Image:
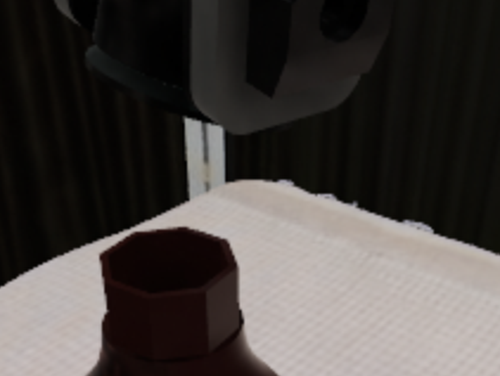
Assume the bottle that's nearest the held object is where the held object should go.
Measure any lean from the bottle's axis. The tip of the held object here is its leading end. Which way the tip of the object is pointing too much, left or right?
It points too much to the left.

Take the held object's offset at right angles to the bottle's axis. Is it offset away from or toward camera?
Toward

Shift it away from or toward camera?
Away

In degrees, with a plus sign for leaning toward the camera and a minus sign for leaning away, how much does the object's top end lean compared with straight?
-5°

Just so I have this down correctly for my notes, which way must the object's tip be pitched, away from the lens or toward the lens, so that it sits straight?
Away

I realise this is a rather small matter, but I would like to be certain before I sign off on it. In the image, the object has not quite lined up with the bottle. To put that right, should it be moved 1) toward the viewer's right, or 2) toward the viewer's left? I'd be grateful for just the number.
2

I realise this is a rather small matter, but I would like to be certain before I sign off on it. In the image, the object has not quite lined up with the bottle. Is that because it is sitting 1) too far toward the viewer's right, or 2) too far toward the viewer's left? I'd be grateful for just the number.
1
